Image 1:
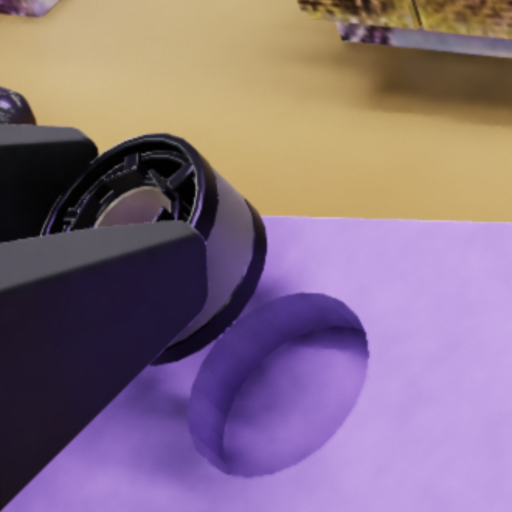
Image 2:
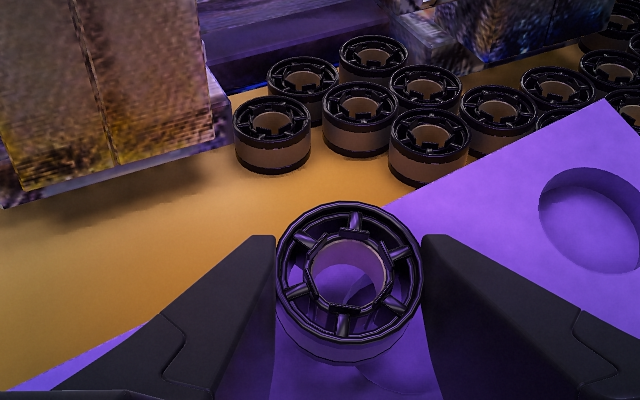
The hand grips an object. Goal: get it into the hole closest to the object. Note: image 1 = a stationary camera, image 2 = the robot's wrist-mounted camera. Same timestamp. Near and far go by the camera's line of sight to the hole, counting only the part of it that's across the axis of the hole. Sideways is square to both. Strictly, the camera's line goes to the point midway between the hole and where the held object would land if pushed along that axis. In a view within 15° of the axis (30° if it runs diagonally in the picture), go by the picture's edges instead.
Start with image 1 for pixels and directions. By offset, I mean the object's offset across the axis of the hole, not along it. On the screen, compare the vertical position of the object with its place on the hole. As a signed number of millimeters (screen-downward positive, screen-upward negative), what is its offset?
-2 mm

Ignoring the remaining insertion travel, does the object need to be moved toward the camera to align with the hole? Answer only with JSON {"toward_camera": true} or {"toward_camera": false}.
{"toward_camera": true}
